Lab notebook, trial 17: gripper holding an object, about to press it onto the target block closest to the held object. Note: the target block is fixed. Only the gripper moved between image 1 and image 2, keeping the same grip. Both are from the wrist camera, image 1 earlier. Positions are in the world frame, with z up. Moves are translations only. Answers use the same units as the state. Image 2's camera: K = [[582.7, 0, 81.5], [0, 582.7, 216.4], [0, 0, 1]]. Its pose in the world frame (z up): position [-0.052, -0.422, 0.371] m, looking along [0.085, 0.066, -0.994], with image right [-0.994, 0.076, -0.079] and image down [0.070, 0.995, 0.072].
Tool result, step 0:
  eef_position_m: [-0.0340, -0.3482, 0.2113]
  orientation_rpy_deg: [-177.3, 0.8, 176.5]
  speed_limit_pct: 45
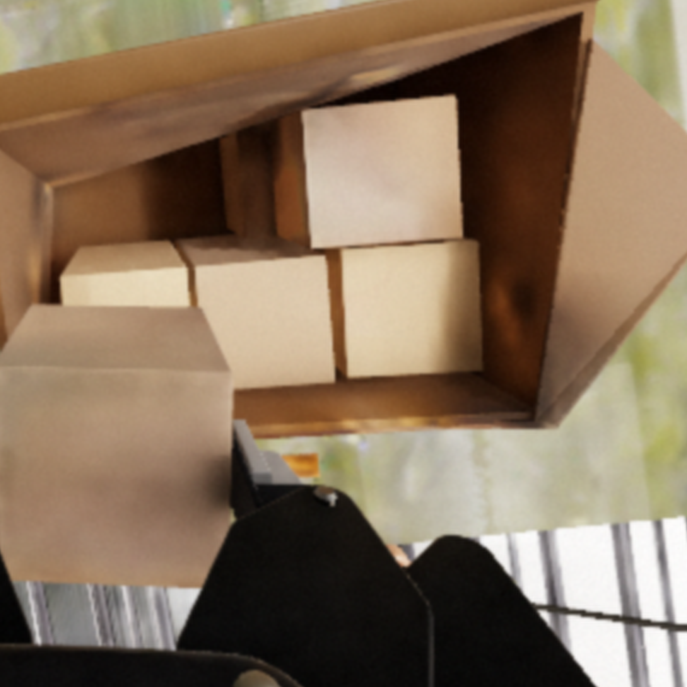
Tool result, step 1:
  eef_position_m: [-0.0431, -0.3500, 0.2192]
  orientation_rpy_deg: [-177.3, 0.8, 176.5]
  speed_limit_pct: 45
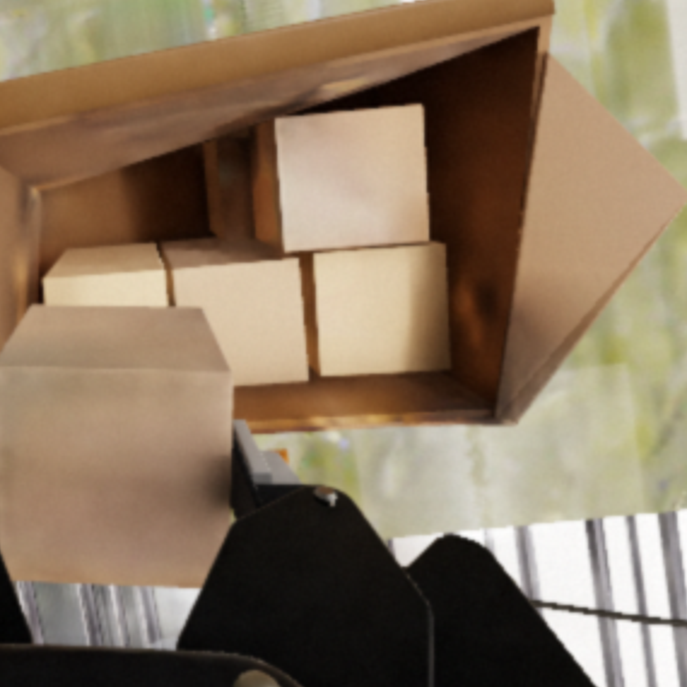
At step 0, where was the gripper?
[-0.0340, -0.3482, 0.2113]
